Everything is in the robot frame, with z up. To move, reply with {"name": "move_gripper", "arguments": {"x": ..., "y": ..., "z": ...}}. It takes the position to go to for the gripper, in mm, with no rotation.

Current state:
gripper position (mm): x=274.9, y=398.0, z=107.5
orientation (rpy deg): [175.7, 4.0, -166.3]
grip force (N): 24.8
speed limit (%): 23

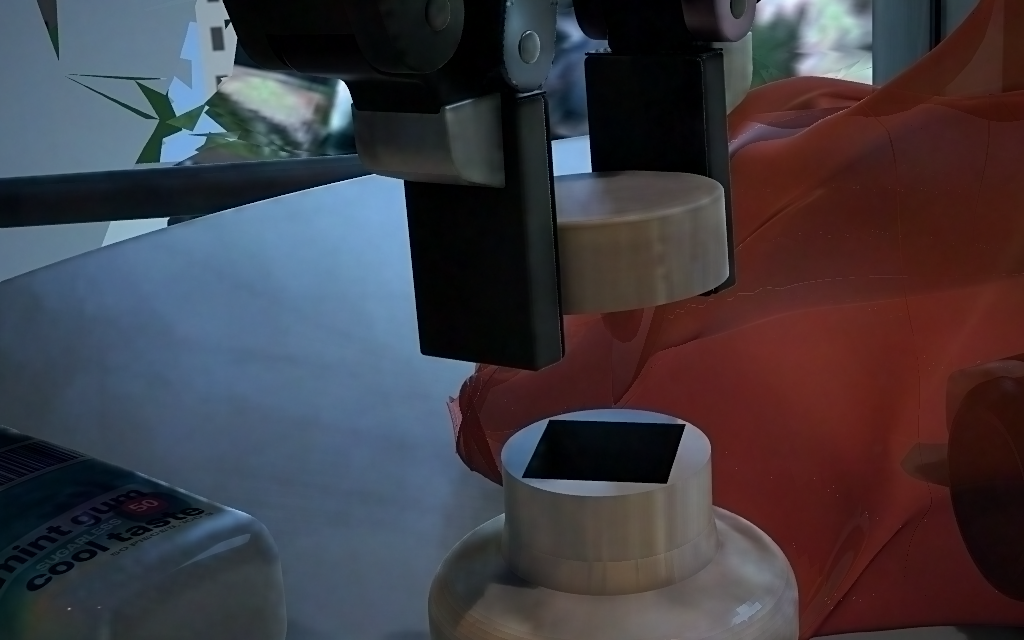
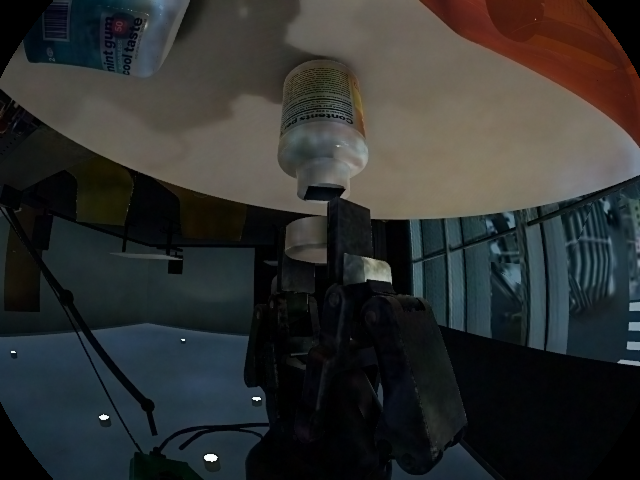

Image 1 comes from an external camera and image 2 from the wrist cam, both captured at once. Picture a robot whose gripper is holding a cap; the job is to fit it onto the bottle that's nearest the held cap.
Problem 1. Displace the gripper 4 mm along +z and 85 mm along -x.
{"name": "move_gripper", "arguments": {"x": 189.9, "y": 398.0, "z": 111.5}}
